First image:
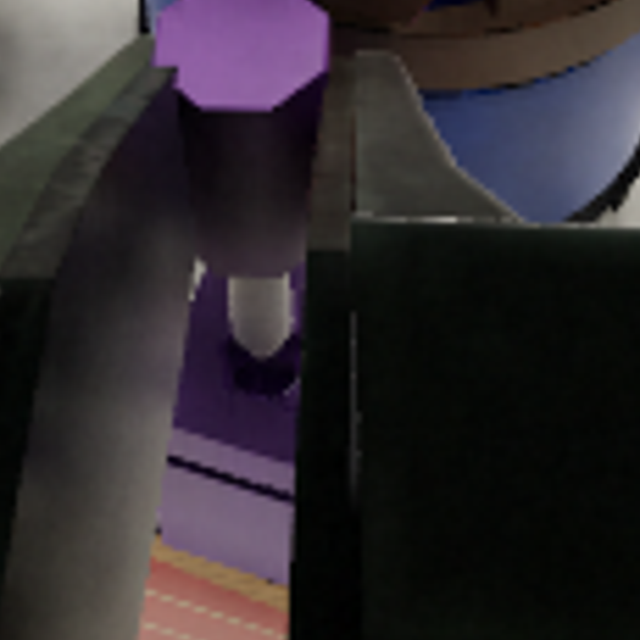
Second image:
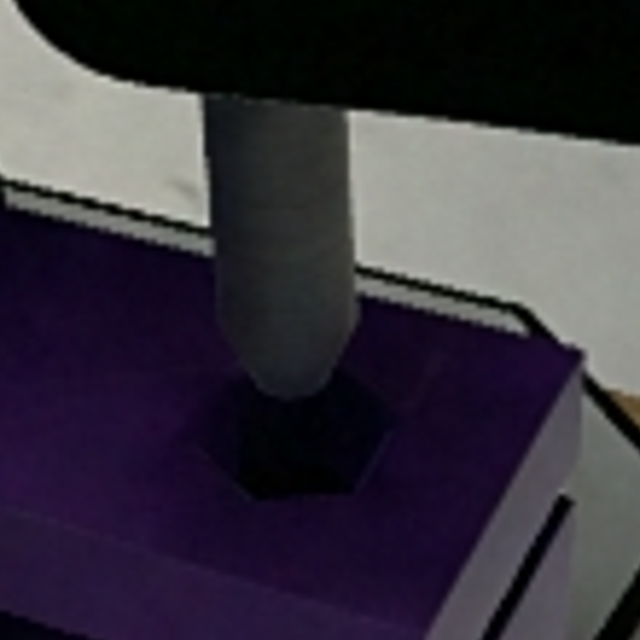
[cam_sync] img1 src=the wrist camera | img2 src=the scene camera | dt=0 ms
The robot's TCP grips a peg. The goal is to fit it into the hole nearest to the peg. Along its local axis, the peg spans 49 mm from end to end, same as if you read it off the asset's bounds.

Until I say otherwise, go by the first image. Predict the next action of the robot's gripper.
Swing the peg's top 2° toward the camera, pivoting on its bottom. Then guide it straight in.
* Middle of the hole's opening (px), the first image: (265, 359)
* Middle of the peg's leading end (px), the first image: (263, 344)
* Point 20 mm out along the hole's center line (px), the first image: (262, 262)
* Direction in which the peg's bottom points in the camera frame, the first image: [-0.01, 0.66, 0.75]
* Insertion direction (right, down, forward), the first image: [-0.03, 0.63, 0.78]
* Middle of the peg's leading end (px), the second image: (291, 378)
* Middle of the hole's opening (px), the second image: (293, 427)
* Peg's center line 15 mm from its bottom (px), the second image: (275, 134)
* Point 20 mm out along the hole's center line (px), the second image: (291, 97)
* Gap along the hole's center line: 3.3 mm
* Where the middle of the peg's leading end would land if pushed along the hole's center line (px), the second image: (291, 429)
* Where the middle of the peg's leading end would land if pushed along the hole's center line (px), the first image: (263, 359)
